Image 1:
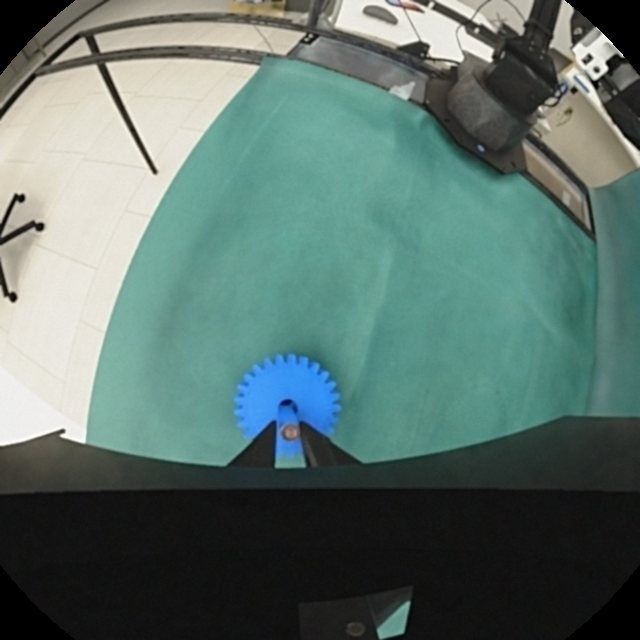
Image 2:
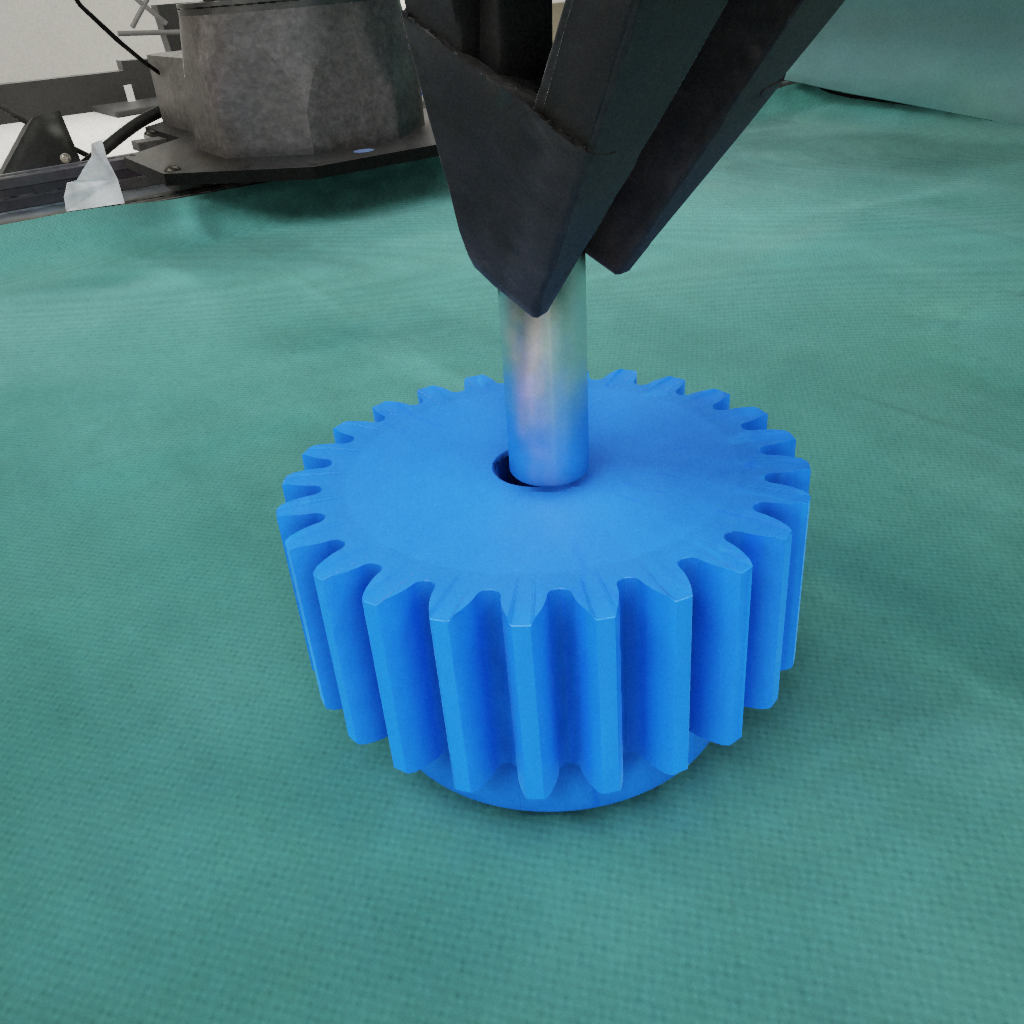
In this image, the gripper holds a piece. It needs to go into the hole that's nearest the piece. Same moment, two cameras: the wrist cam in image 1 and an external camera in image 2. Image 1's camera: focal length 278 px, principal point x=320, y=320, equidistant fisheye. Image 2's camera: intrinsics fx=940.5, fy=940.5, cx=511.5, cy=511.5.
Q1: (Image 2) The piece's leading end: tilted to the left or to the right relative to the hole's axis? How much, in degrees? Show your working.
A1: Leading end at x=549, y=468
20 mm back along its center line: x=544, y=343
If it were straight, that would be at x=541, y=343
The difference has a component of 2.5 px to the right
At about 7.13 px/mm, that's 2.5 / 7.13 = 0.4 mm
Its tail end leans asin(0.4 / 20) = 1° that way, so its leading end points to the left
=> Left, 1°
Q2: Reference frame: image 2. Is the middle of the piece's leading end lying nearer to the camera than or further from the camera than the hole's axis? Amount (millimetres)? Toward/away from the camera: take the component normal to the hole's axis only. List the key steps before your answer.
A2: Leading end at x=549, y=468, hole at x=539, y=463
Gap along the axis ≈ 0.9 mm
Pushed straight in, it lands at x=549, y=474
Its miss has a component of 11.2 px nearer to the camera
Scale that way ≈ 3.05 px/mm
Offset = 11.2 / 3.05 = 3.7 mm
=> Nearer, 3.7 mm
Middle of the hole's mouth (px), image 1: x=288, y=408
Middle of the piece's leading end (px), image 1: x=285, y=413
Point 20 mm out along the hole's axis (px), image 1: x=289, y=413
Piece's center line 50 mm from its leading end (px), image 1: x=290, y=432
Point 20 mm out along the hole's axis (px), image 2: x=531, y=341
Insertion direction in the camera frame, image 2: [0.08, 0.86, 0.50]
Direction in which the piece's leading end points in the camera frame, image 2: [0.06, 0.86, 0.52]
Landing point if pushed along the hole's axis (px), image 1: x=285, y=412
